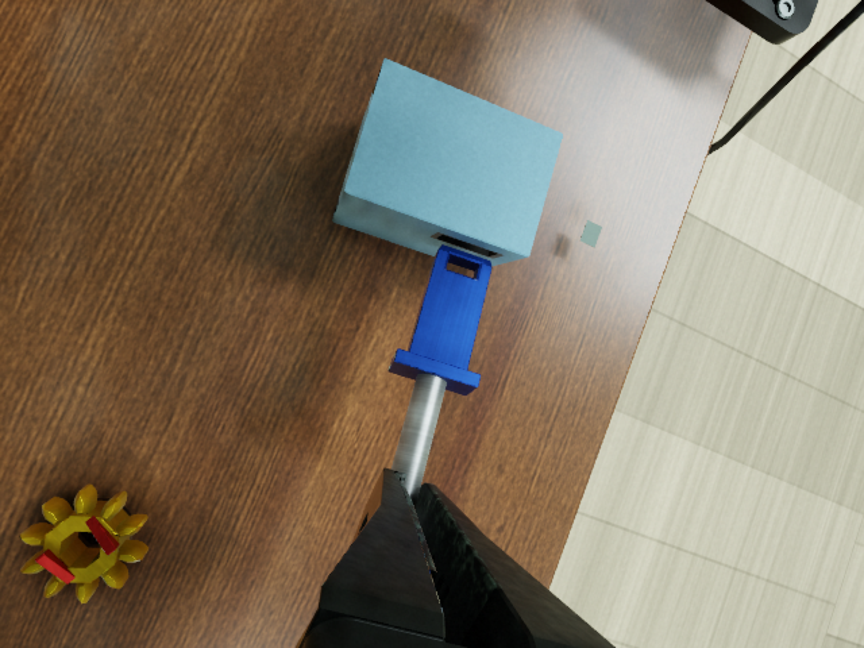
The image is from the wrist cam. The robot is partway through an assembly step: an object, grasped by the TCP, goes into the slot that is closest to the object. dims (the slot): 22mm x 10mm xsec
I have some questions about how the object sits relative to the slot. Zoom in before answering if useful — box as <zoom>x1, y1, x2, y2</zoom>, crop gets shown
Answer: <zoom>270, 170, 590, 490</zoom>
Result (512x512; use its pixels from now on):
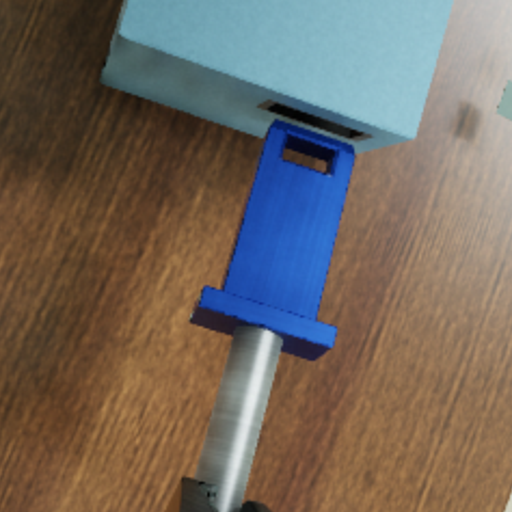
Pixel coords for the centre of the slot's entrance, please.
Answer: (314, 121)
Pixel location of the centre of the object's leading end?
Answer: (311, 137)
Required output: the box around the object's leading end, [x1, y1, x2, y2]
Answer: [267, 116, 356, 157]
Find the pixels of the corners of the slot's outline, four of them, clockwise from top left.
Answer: (265, 109), (276, 103), (365, 134), (350, 138)
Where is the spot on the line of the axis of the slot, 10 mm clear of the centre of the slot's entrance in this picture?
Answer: (302, 162)
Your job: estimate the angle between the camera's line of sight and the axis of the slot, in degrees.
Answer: 78
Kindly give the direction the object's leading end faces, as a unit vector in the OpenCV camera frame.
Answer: [0.25, -0.89, 0.37]
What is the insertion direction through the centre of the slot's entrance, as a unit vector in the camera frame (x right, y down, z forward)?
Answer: [0.28, -0.96, 0.06]
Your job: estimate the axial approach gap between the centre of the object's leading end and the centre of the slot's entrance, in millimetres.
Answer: 5.2
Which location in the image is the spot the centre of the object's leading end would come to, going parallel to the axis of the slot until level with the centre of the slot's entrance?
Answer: (317, 115)
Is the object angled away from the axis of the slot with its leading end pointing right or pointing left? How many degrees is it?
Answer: 1° left
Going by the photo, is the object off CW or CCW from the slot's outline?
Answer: It's off 7° CCW.
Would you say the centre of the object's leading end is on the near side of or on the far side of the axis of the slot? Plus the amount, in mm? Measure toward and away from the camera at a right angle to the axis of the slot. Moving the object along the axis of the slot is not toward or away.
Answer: Unclear from this view: somewhere between 15.0 mm to the near side and 5.0 mm to the near side. I'd look again from closer, or from another side.
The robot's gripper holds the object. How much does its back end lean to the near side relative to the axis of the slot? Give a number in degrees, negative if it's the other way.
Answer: +18
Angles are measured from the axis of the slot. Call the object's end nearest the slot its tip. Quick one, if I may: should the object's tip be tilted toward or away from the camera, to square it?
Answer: Toward
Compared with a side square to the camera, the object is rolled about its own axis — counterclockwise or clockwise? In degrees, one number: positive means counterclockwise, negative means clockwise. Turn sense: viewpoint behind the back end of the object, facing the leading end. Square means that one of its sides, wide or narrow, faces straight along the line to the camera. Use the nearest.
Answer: -8
